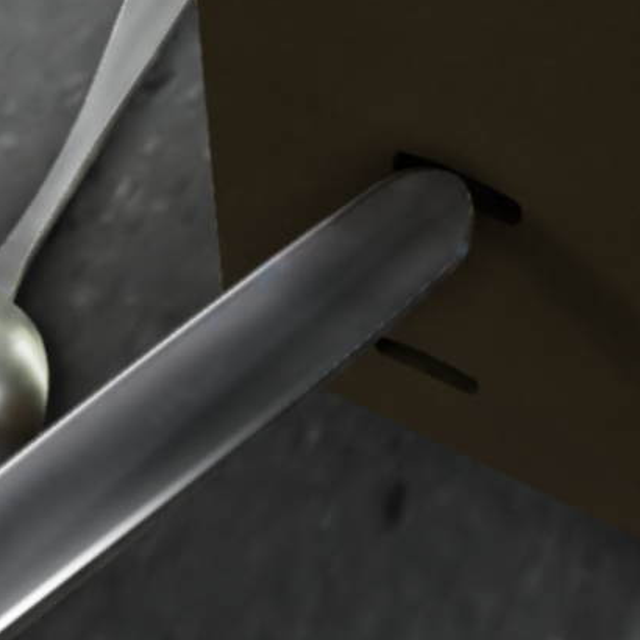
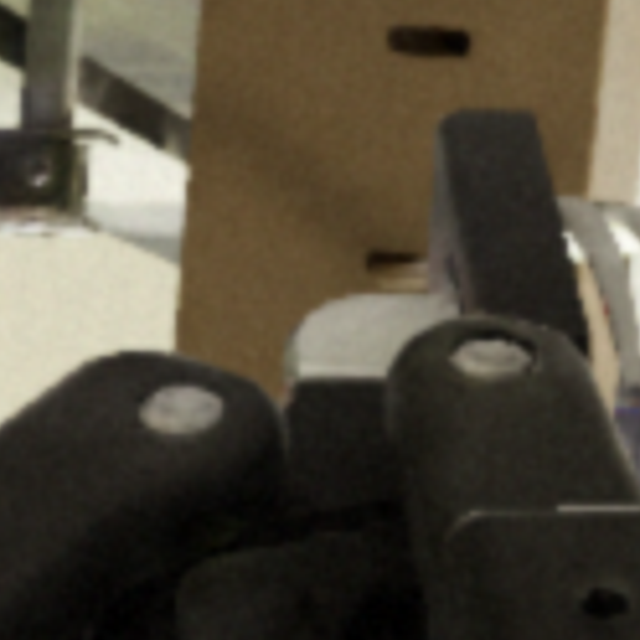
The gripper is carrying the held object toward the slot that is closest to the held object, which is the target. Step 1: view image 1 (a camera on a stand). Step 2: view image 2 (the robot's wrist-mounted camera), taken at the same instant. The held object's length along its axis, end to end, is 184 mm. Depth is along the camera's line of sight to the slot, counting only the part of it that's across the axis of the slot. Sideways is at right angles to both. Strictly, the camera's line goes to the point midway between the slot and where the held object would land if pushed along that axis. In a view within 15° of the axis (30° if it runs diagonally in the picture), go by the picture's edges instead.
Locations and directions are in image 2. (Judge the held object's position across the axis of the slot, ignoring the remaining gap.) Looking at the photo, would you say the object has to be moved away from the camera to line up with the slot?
No
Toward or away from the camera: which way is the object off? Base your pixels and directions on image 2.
Away from the camera
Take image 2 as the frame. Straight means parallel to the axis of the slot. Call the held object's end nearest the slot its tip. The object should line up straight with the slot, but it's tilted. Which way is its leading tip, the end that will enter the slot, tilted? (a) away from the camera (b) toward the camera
a
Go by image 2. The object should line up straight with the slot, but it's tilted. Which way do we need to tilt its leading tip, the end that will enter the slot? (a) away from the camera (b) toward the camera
b
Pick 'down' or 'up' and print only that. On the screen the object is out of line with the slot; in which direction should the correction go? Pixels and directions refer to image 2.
up
